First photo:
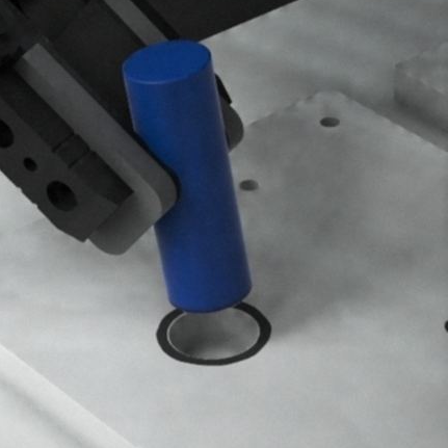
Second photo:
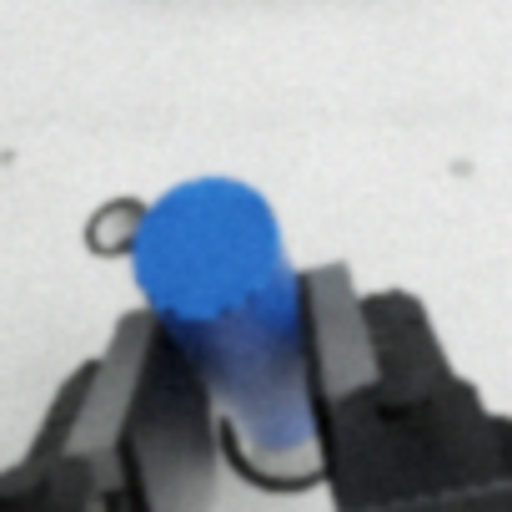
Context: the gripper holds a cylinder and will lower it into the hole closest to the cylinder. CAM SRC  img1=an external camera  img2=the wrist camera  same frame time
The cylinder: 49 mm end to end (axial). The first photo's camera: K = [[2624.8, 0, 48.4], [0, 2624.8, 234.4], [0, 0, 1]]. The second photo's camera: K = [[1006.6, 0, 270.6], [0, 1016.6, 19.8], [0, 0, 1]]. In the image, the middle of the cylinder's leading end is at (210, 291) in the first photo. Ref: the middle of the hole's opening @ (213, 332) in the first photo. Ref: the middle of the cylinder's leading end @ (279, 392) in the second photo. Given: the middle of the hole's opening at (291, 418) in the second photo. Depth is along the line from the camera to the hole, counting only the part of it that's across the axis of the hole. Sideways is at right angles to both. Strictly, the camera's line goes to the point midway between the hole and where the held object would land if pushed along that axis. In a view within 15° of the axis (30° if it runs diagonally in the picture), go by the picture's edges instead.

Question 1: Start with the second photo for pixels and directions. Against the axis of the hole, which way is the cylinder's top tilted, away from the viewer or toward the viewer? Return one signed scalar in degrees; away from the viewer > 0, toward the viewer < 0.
-8

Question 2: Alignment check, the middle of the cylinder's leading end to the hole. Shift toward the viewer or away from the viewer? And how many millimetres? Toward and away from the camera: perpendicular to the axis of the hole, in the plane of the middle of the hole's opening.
0 mm
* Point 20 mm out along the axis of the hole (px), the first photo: (209, 243)
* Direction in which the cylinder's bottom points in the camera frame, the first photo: [0.19, 0.85, 0.50]
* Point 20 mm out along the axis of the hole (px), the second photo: (260, 356)
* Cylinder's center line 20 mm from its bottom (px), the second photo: (254, 342)
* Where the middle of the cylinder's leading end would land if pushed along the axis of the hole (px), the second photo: (292, 419)
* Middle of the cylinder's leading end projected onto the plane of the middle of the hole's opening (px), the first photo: (211, 332)
